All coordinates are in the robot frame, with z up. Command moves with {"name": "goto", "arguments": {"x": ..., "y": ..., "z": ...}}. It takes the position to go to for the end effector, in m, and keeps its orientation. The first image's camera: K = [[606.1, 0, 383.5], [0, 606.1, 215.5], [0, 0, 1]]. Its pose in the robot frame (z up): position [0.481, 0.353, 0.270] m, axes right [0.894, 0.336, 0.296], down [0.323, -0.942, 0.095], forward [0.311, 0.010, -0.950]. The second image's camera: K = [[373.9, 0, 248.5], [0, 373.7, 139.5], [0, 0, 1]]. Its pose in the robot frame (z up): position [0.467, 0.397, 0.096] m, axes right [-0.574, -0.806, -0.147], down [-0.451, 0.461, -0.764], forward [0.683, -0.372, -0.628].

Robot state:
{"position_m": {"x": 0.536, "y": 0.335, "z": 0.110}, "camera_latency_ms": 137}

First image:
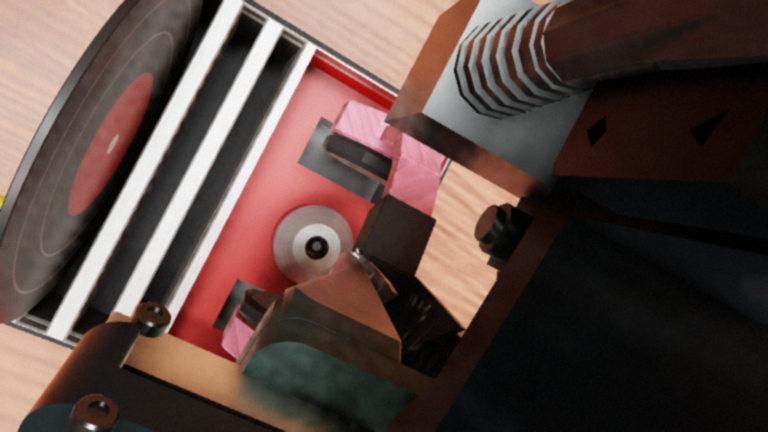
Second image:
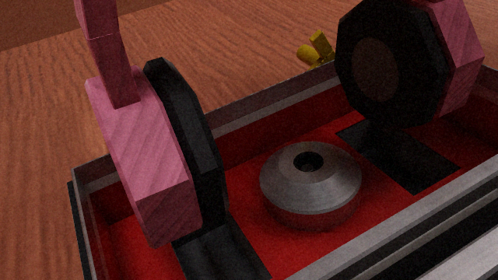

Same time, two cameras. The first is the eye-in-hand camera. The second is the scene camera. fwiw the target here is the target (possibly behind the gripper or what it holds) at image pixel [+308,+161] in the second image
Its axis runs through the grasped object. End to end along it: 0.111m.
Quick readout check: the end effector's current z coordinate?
0.110 m

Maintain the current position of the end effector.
{"name": "goto", "arguments": {"x": 0.536, "y": 0.335, "z": 0.110}}

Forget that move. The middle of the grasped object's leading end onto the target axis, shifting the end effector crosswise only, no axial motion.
{"name": "goto", "arguments": {"x": 0.535, "y": 0.328, "z": 0.110}}
